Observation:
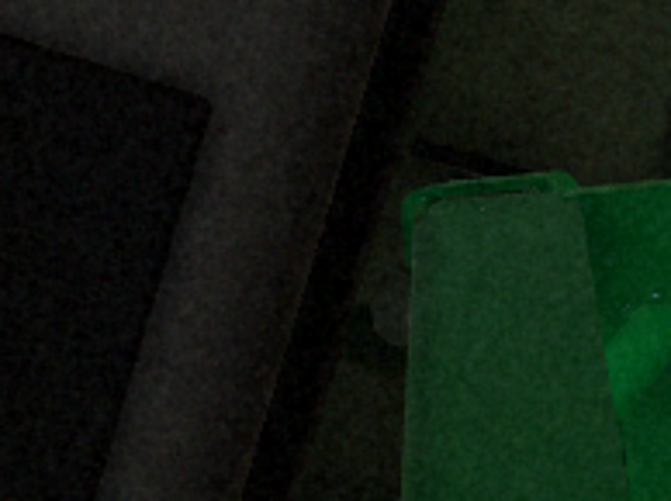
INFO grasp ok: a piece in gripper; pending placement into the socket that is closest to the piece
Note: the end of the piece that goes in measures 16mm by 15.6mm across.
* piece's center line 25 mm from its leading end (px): [504, 326]
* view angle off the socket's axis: 8.4 degrees
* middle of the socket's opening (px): [485, 261]
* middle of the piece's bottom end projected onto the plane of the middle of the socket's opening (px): [505, 256]
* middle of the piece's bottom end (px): [500, 258]
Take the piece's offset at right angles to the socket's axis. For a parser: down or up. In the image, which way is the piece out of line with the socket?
up
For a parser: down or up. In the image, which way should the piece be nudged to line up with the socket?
down
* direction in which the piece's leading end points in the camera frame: [-0.06, -0.25, 0.97]
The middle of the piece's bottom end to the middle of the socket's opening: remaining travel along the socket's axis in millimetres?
Can't tell exactly when looking along the axis: roughly 1 to 34 mm. A side view would settle it.
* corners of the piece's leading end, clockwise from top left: [428, 200], [561, 189], [571, 316], [439, 327]
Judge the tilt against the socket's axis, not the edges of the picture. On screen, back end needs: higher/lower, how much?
Higher, 13.5°
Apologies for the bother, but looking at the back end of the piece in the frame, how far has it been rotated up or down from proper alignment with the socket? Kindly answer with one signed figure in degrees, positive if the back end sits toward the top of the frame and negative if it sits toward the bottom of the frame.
-13.5°
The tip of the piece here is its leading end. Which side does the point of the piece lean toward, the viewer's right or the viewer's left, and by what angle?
The viewer's left, 8.0°
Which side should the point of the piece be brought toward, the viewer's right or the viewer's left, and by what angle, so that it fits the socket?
The viewer's right, 8.0°
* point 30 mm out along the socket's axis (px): [448, 279]
